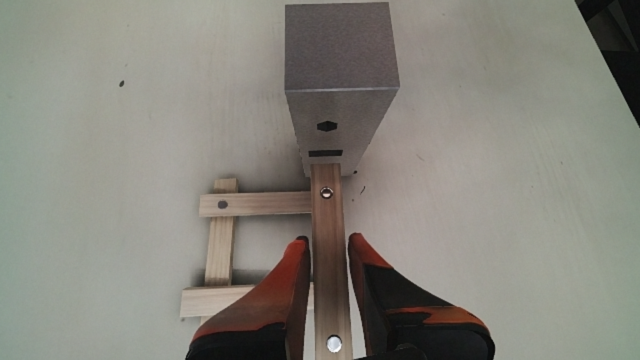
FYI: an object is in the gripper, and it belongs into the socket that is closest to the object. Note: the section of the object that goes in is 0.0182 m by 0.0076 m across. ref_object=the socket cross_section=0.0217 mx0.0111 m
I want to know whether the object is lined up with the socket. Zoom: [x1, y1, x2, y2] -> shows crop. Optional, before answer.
[250, 100, 420, 270]
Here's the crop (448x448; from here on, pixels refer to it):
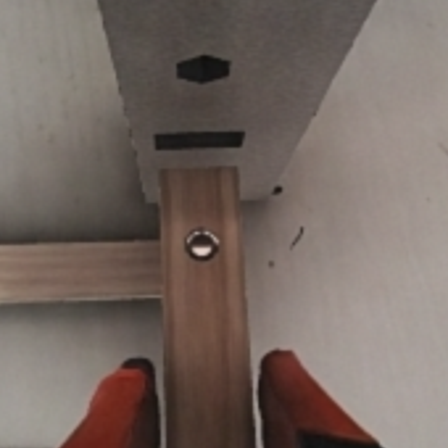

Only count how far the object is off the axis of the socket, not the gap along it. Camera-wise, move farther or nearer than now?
Farther

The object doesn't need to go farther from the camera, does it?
Yes, it does.
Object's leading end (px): (197, 172)
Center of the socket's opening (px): (198, 140)
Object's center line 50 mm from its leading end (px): (208, 397)
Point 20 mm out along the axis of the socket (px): (202, 221)
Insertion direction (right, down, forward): [-0.03, -0.97, 0.24]
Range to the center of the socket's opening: 14.1 cm
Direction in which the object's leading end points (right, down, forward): [-0.04, -0.96, 0.27]
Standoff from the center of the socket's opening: 9.1 mm
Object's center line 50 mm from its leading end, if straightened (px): (206, 397)
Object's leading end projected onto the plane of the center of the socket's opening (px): (196, 135)
